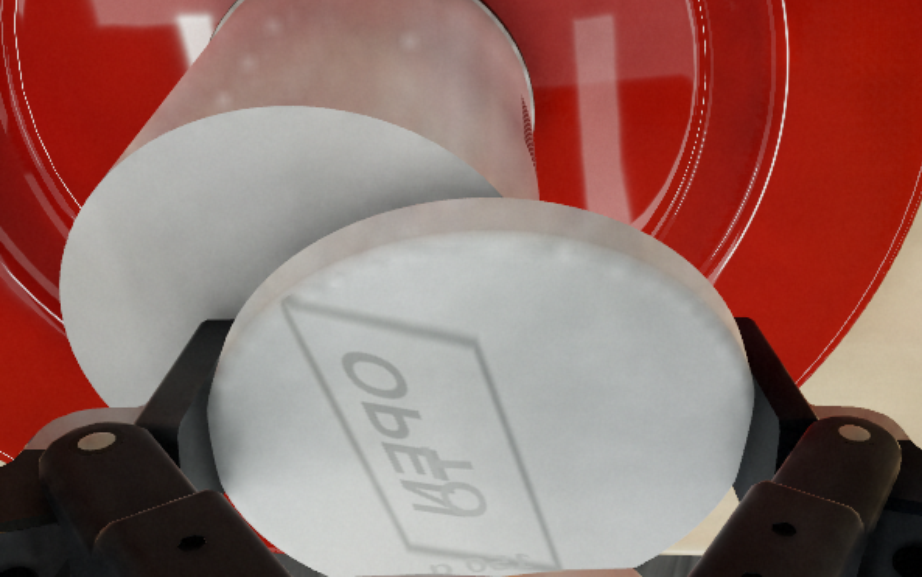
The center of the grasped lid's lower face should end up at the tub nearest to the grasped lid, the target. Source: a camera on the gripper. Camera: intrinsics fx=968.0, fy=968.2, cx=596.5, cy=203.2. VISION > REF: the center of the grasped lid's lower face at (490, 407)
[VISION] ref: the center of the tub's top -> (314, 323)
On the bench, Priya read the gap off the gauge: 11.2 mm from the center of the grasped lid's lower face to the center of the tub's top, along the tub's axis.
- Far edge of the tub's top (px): (303, 497)
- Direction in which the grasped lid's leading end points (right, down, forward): [-0.10, -0.58, 0.81]
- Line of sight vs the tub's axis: 36.5°
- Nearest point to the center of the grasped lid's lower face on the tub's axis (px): (302, 368)
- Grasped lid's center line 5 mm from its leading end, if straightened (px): (490, 429)
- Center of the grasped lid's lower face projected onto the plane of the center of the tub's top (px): (489, 361)
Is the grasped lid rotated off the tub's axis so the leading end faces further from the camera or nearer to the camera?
Nearer
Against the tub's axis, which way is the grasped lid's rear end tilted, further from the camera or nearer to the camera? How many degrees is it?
7.0° further
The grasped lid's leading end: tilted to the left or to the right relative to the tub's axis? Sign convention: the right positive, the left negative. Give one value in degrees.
-0.8
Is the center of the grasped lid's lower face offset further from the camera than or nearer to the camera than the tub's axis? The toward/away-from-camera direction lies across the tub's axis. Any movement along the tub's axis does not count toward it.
Further
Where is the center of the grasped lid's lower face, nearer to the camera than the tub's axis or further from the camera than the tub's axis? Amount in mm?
5 mm further
